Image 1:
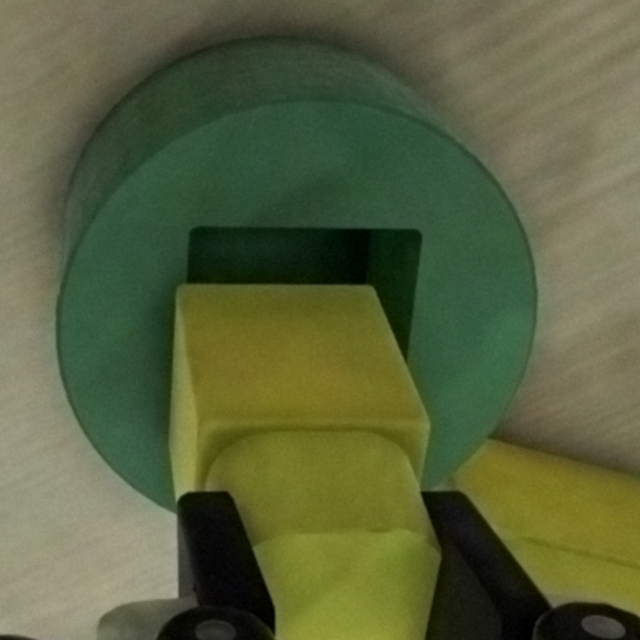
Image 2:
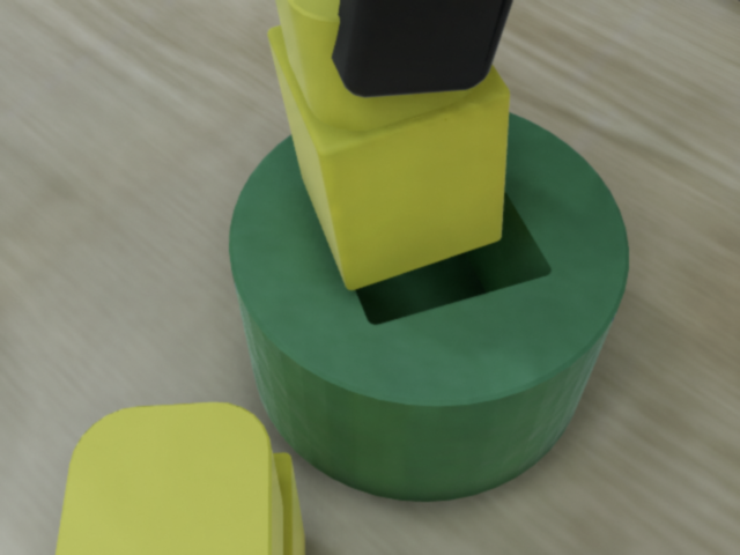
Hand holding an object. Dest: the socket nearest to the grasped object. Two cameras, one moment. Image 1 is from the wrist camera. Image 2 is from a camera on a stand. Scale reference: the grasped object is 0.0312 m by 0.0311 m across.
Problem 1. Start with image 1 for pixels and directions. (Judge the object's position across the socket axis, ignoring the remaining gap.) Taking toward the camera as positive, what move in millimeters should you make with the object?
2.7 mm
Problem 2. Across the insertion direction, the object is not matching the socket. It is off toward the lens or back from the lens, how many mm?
Back from the lens, 2.7 mm.
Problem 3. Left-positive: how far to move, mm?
-6.1 mm
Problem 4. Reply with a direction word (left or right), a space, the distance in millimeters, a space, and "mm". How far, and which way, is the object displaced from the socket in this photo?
left 6.1 mm
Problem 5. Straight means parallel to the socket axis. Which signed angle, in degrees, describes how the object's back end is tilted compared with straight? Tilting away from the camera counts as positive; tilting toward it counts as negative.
+6°
